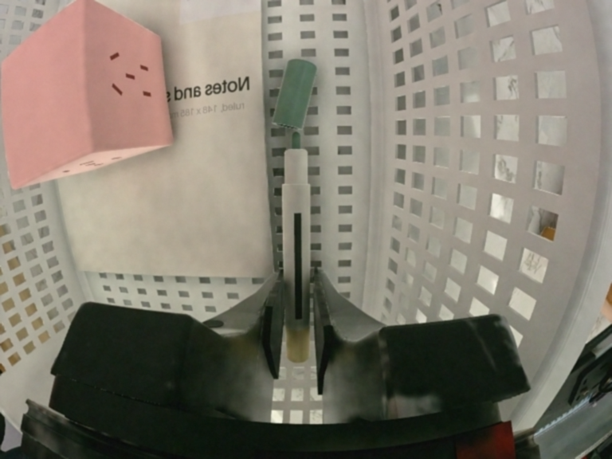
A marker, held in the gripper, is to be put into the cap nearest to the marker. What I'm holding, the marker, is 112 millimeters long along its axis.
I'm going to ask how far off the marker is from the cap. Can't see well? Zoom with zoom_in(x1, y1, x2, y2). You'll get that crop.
zoom_in(230, 120, 330, 220)
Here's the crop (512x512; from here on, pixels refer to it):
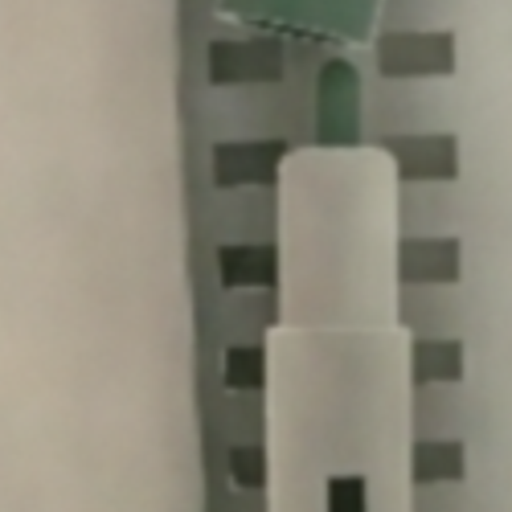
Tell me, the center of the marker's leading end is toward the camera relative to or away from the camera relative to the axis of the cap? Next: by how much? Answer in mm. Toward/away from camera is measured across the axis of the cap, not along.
Can't tell exactly from this view: probably between 17 mm toward and 3 mm away. A closer look or another angle would help.
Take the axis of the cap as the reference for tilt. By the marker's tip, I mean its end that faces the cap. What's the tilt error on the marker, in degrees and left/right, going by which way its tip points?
12.9° left
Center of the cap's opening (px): (292, 30)
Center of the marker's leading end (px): (338, 59)
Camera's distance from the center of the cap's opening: 12.8 cm
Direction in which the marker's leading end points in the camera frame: [0.00, -0.98, -0.19]
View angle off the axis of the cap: 85.6°
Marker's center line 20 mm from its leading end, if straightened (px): (285, 285)
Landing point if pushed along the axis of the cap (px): (342, 41)
